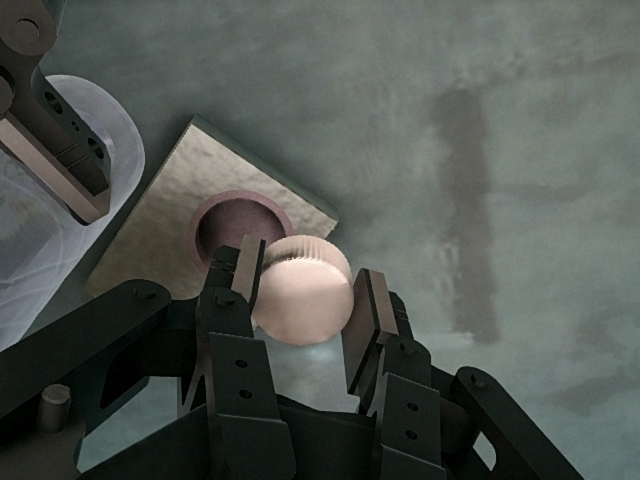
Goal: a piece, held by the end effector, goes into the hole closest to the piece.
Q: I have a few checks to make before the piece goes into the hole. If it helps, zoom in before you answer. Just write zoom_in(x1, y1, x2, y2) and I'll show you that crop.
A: zoom_in(110, 40, 490, 420)
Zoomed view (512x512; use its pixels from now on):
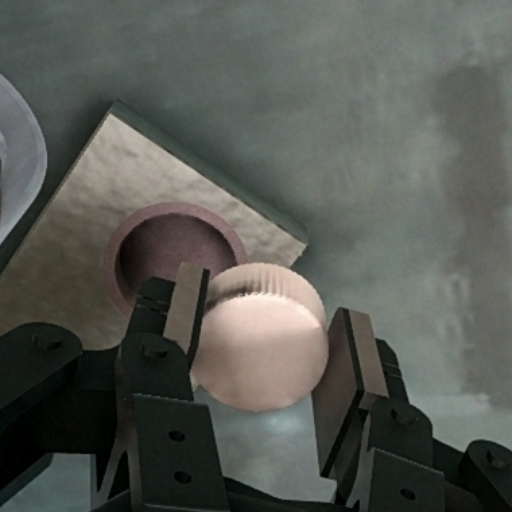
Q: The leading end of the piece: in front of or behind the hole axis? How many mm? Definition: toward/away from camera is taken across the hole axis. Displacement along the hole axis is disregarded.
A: In front, 12 mm
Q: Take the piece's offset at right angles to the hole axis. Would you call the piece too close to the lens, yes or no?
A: Yes
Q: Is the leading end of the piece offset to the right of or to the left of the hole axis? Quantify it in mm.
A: Right, 23 mm
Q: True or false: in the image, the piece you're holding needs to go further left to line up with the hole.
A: True
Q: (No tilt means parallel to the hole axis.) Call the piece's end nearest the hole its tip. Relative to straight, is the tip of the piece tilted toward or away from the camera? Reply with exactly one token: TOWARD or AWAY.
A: TOWARD
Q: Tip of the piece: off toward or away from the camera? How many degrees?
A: Toward, 5°
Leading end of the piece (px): (259, 319)
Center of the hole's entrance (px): (176, 271)
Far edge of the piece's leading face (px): (251, 374)
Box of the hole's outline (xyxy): [114, 213, 236, 326]
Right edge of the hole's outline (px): (237, 278)
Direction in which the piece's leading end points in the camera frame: [-0.01, -0.46, 0.89]
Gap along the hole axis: 53 mm
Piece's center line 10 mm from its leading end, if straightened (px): (259, 338)
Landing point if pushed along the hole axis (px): (258, 243)
